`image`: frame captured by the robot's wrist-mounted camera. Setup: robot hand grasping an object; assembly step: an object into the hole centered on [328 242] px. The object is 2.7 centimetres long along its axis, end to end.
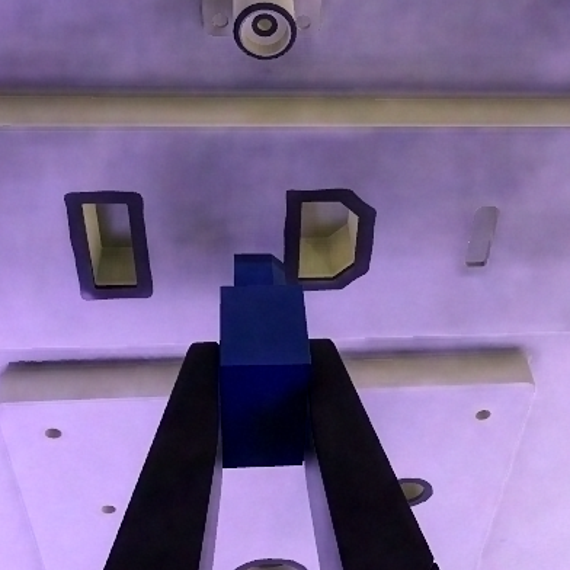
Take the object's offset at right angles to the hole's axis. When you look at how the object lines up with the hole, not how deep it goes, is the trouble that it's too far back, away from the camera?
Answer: No

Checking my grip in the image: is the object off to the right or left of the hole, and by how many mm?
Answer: Left, 12.5 mm

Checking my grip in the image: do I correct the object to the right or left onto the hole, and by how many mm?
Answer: Right, 12.5 mm

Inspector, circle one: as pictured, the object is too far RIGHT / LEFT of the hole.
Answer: Left

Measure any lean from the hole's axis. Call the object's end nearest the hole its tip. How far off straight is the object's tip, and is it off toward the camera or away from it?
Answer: 4.6°, away from the camera

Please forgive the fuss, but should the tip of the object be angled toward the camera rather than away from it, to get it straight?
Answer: Yes

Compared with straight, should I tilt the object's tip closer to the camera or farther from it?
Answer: Closer to the camera.
